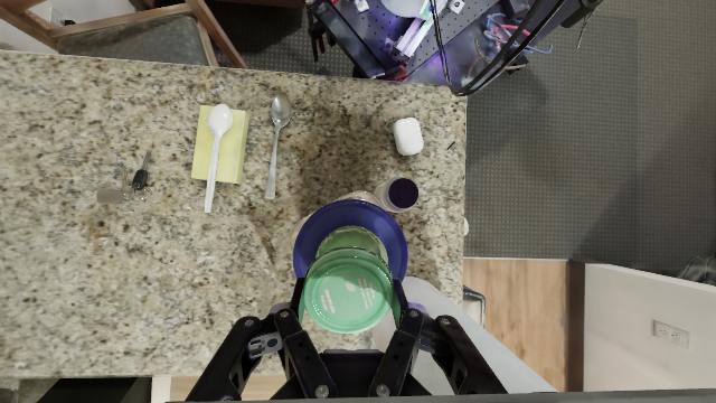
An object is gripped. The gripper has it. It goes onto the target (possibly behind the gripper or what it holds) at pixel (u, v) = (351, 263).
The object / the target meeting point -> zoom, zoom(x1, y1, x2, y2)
zoom(270, 190, 440, 360)
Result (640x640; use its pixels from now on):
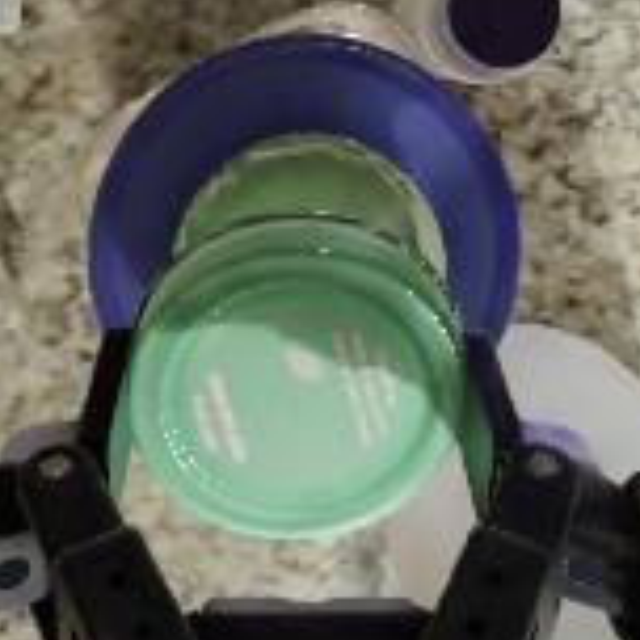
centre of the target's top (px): (309, 275)
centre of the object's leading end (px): (297, 359)
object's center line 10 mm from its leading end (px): (298, 389)
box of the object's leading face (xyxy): [127, 206, 463, 498]
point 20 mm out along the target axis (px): (314, 295)
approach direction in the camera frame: [-0.08, 0.03, 1.00]
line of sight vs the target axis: 13 deg
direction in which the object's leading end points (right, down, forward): [-0.05, -0.28, 0.96]

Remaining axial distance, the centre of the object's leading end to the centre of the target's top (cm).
Can't tell exactly from nearly end-on: probably 2.20 to 4.70 cm. A look from the side would settle it.
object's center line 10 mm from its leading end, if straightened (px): (299, 374)
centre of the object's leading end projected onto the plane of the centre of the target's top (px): (293, 326)

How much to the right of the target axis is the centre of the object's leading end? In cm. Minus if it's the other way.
-0.40

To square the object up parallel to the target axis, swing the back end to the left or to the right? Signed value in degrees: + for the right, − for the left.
1

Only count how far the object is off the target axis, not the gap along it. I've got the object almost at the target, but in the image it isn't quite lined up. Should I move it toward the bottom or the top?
top

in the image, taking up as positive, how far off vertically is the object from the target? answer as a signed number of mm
-12.3 mm

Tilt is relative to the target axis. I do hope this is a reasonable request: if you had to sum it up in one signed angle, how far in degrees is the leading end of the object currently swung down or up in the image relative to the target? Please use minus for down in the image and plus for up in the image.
+18°

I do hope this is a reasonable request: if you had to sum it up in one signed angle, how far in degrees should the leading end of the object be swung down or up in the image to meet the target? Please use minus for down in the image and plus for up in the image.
-18°
